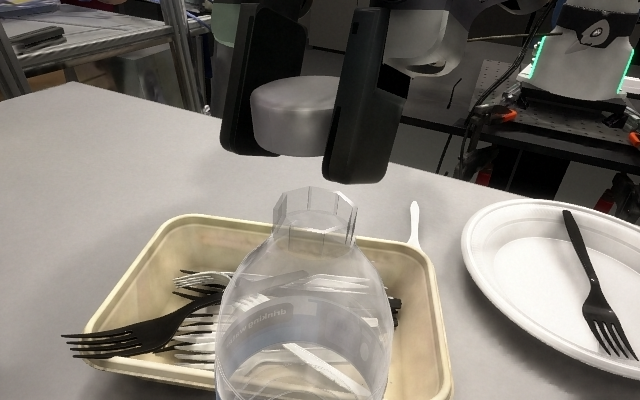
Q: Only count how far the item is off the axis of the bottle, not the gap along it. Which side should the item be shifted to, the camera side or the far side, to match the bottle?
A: The camera side, 3.8 mm.
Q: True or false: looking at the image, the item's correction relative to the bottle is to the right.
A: True
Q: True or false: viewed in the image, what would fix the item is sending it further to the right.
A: True
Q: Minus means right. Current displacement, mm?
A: 3.2 mm
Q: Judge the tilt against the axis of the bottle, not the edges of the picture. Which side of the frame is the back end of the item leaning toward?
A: Left
